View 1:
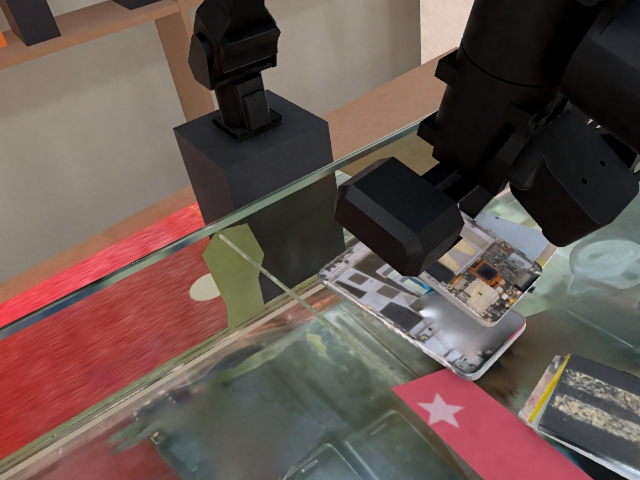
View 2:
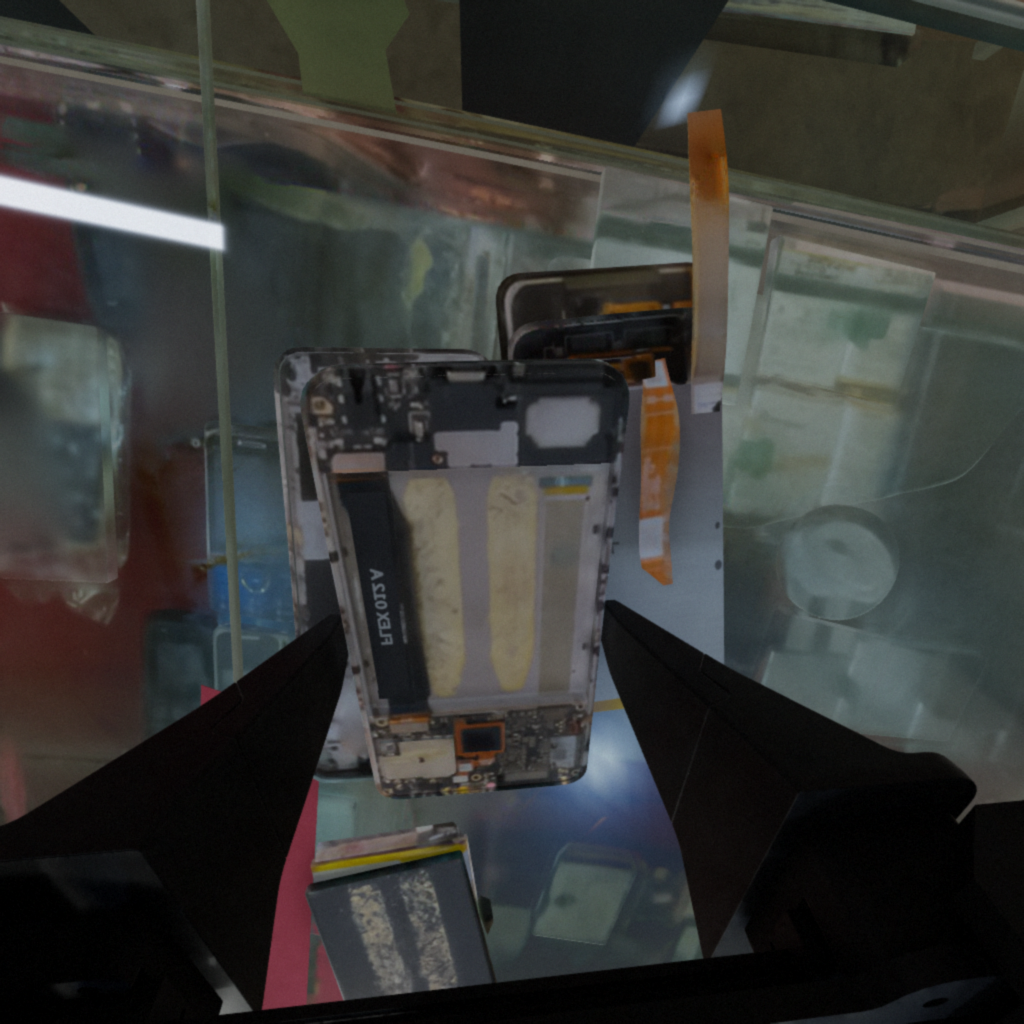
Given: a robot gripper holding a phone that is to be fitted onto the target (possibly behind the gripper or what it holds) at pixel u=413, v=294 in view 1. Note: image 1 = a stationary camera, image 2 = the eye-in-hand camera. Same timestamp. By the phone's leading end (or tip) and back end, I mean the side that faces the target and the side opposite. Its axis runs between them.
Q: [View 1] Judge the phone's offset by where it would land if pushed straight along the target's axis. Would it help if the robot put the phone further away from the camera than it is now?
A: No

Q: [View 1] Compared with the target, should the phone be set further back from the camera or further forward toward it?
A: Further forward

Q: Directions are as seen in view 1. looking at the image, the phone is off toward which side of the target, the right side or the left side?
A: the right side

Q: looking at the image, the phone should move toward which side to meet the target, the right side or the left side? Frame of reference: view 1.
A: the left side

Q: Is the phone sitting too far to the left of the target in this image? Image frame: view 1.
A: No

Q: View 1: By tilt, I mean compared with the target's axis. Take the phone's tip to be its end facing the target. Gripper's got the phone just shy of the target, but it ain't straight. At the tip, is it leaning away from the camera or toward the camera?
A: Away

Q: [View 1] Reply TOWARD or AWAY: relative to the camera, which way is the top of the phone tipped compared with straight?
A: TOWARD

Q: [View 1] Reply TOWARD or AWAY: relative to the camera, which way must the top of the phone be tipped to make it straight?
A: AWAY

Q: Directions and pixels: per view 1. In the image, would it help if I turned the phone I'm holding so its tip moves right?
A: Yes

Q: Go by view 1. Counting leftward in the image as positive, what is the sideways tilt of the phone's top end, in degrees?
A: -13°

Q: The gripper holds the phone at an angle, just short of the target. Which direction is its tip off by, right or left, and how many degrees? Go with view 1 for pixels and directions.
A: Left, 13 degrees

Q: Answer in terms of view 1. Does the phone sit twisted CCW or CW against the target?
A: It sits twisted 2° CCW.

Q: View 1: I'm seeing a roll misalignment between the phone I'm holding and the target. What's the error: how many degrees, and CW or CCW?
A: 2° CCW

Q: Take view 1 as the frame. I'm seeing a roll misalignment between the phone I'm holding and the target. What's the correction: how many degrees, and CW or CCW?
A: 2° CW
